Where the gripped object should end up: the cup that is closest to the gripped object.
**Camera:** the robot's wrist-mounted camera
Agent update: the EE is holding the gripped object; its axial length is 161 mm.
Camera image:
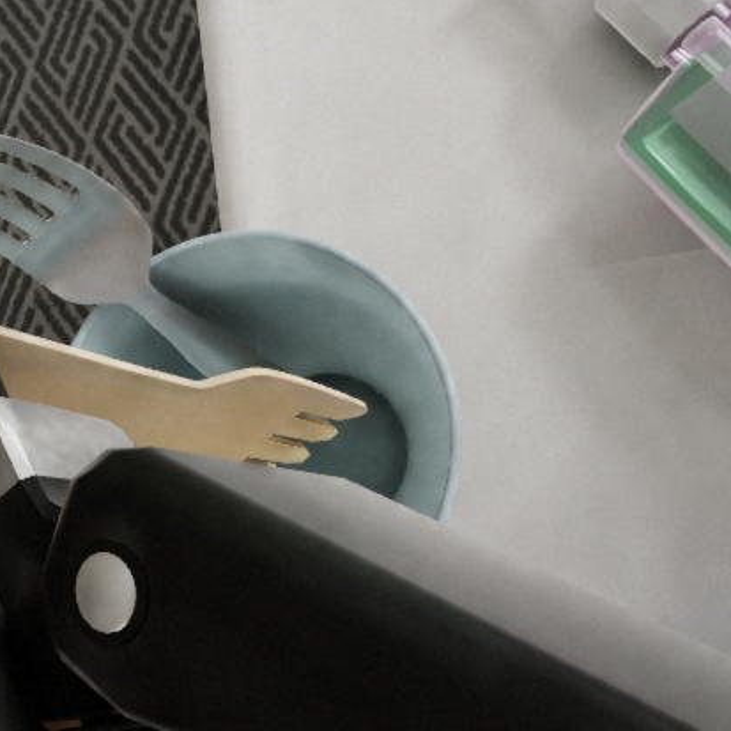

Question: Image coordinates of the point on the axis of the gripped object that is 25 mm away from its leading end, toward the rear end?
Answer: [254, 432]

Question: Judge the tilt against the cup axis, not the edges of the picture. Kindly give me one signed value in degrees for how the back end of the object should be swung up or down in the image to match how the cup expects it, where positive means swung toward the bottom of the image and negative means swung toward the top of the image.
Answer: +4°

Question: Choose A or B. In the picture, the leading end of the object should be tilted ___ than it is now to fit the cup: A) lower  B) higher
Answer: B

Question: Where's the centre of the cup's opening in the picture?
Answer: [238, 434]

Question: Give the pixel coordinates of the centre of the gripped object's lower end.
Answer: [317, 445]

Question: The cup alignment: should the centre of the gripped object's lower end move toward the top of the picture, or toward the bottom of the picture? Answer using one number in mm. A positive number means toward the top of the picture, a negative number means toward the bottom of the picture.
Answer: 3

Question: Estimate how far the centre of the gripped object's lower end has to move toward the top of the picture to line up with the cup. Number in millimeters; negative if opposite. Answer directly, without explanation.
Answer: 3

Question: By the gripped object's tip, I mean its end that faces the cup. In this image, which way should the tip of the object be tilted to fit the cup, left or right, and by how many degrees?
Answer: Left, 18 degrees

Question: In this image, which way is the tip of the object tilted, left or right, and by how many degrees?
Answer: Right, 18 degrees

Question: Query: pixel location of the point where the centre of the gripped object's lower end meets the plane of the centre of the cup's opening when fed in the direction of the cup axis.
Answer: [321, 446]

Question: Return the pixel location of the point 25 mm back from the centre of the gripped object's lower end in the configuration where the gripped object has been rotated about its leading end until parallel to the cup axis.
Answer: [294, 441]
